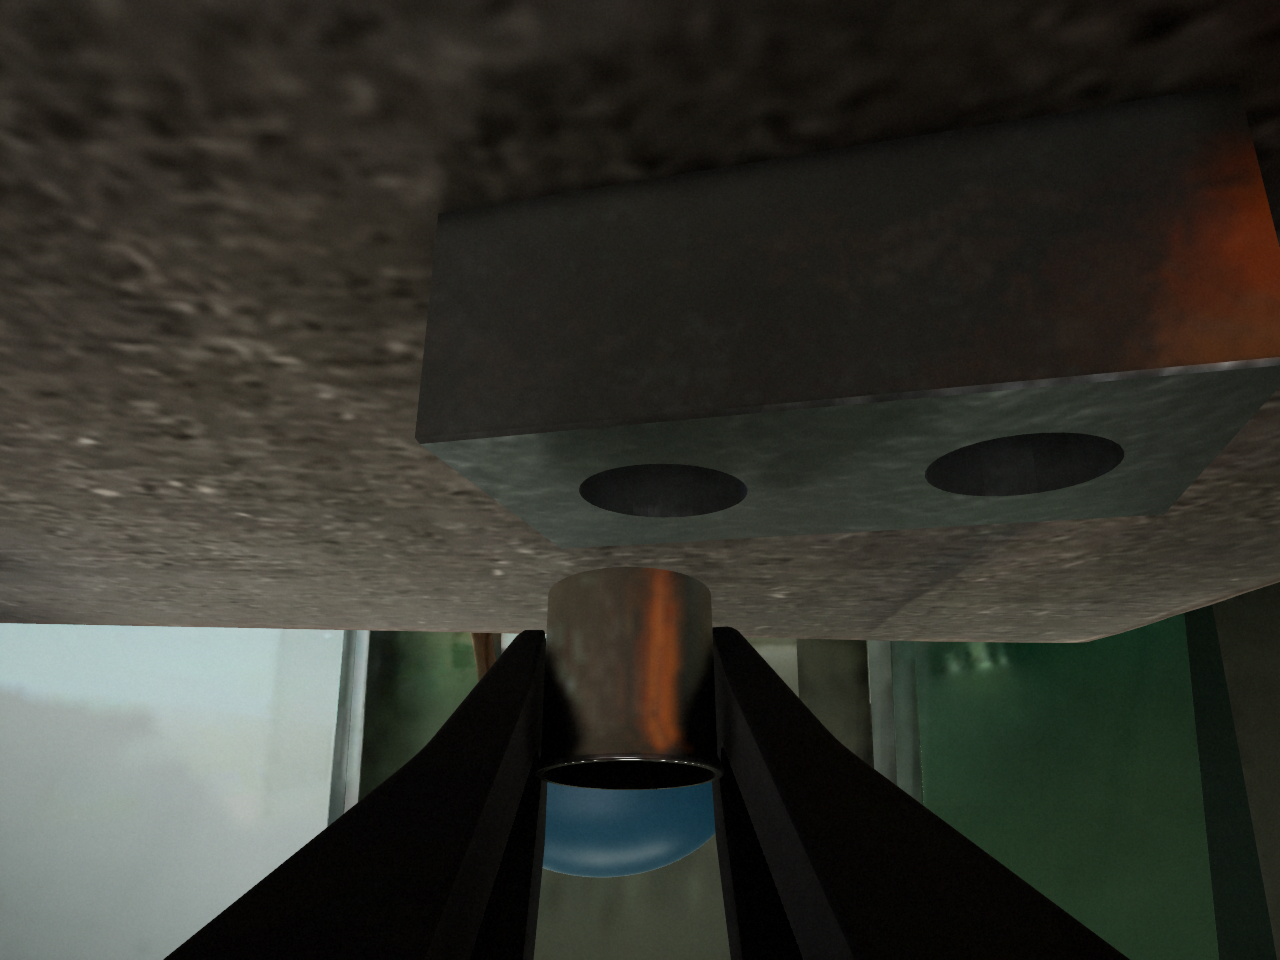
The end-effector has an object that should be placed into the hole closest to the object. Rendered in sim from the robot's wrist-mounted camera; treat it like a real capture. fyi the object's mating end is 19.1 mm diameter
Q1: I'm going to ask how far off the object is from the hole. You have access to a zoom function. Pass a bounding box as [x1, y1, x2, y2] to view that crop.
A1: [330, 450, 790, 910]
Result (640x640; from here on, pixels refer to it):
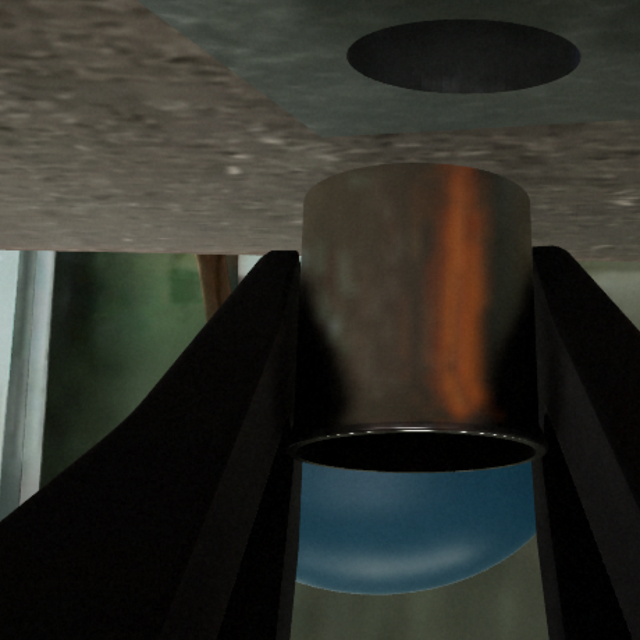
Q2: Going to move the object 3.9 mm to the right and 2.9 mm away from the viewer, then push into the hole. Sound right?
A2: No. Tilt the object's rear end 8° away from the viewer, pivoting on its leading end. Then make that move, and guide it straight in.
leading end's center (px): (417, 203)
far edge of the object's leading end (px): (418, 238)
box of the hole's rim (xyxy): [347, 19, 580, 93]
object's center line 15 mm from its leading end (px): (416, 383)
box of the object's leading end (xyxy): [304, 162, 530, 238]
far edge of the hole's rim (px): (461, 93)
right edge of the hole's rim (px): (580, 61)
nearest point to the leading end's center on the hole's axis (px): (462, 210)
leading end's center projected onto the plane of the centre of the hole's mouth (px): (420, 48)
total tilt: 8°
